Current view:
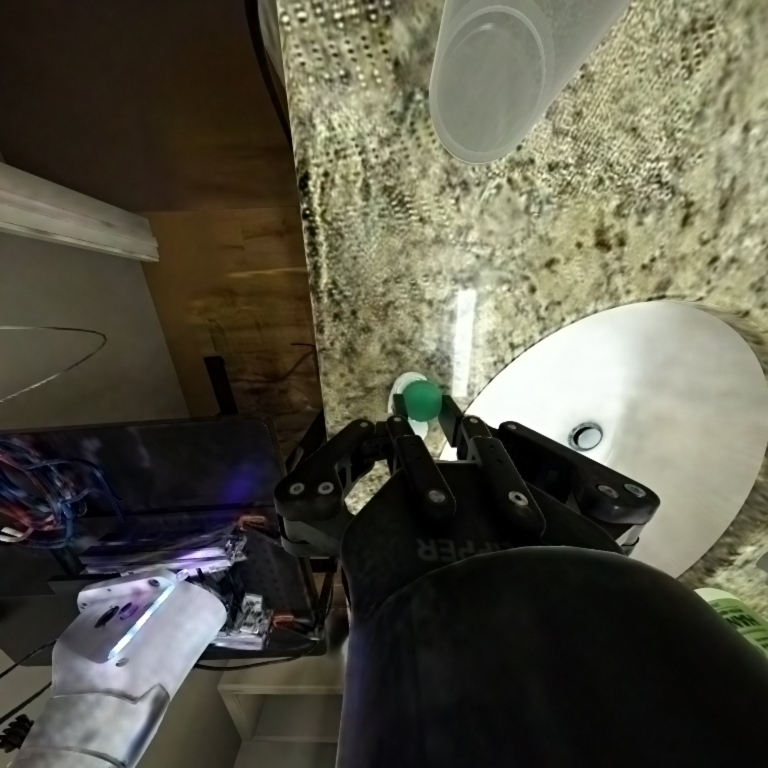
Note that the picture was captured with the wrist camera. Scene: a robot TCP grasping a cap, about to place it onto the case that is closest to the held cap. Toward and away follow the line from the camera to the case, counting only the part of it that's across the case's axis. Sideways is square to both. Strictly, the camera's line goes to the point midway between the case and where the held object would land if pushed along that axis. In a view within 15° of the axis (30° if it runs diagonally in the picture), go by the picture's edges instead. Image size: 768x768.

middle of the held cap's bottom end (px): (420, 399)
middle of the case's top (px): (412, 393)
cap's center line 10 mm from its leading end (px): (422, 403)
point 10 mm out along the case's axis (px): (413, 397)
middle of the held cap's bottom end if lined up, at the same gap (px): (413, 395)
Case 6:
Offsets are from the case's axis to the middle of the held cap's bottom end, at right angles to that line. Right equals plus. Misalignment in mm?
4.3 mm
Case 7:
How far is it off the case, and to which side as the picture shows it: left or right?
4.3 mm to the right
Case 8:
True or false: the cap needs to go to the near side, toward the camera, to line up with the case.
True
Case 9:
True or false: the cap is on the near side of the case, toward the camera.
False
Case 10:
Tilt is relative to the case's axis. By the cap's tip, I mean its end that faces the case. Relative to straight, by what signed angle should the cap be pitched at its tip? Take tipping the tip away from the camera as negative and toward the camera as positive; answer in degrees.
+6°
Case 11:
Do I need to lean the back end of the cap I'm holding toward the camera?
No.
